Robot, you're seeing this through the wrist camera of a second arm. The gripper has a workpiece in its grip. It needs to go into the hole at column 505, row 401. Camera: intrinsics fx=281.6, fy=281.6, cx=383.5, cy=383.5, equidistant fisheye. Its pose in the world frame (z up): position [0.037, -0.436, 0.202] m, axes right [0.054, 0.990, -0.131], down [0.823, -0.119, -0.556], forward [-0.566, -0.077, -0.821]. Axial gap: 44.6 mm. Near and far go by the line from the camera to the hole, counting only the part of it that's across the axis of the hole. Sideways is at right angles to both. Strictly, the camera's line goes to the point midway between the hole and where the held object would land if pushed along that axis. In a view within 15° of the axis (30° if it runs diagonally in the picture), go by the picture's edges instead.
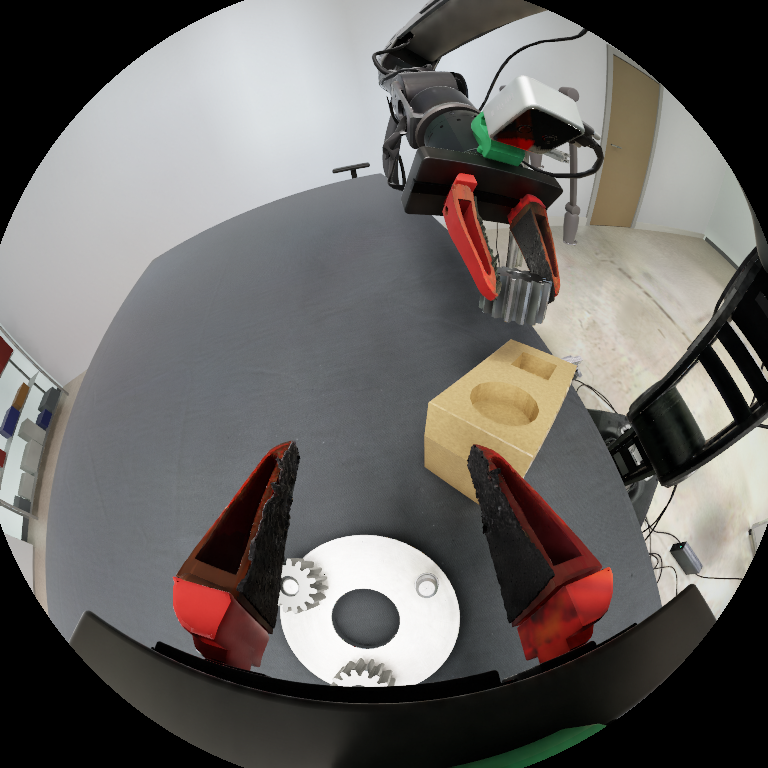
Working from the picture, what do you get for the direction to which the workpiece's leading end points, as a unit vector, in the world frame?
[0.36, -0.14, -0.92]

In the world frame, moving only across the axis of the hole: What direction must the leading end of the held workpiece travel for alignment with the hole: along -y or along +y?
-y

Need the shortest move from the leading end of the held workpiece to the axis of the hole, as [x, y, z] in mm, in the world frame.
[29.2, -7.2, 12.9]

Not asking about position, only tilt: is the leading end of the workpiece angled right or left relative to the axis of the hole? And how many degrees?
0.0°

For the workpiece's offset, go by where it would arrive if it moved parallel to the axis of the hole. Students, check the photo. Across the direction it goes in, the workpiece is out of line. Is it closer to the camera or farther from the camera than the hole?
Farther
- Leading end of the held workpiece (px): [511, 312]
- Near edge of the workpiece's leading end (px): [508, 323]
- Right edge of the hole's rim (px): [538, 411]
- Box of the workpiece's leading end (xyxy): [479, 301, 543, 325]
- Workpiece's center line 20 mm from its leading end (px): [516, 281]
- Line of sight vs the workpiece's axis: 73.0°
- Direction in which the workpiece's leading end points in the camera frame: [0.01, 0.82, 0.57]
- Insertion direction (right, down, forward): [0.00, 0.83, 0.55]
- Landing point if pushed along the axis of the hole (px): [498, 373]
